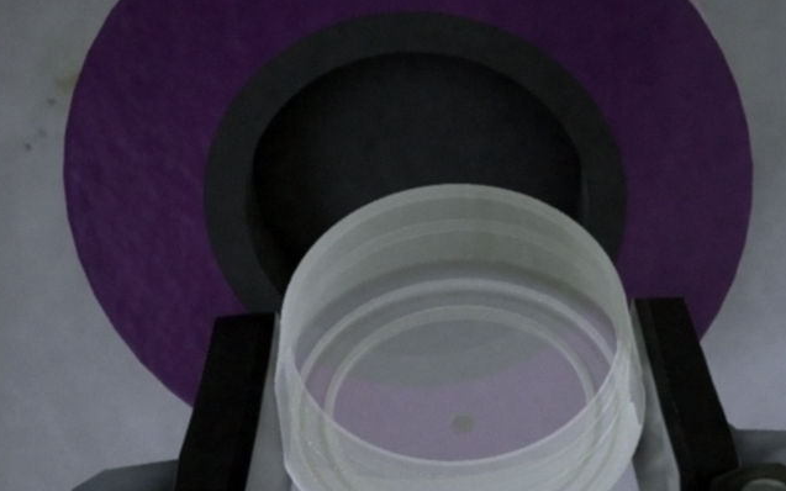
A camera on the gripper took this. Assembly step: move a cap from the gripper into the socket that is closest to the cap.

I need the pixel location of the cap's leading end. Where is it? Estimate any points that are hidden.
(457, 334)
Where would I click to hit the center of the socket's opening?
(419, 213)
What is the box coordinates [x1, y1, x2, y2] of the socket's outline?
[244, 51, 588, 356]
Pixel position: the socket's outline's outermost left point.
(244, 212)
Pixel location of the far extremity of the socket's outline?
(421, 356)
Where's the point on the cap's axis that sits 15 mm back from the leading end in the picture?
(461, 407)
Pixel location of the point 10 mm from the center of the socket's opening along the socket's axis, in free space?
(418, 247)
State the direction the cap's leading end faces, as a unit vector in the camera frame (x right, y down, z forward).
[-0.12, -0.57, 0.81]
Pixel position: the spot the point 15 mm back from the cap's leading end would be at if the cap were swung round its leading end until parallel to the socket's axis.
(459, 402)
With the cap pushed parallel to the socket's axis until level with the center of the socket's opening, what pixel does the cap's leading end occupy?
(454, 240)
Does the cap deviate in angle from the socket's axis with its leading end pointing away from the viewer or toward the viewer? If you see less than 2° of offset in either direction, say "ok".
Toward
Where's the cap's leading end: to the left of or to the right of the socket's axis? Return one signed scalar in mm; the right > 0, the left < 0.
5
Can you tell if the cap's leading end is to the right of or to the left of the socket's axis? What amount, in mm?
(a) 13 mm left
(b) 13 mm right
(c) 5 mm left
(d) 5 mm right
d
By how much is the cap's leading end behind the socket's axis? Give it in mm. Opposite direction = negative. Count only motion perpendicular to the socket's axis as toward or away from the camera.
4
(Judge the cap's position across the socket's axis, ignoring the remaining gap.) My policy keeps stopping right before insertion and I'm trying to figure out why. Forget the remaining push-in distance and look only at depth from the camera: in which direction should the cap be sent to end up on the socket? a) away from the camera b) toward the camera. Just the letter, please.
b
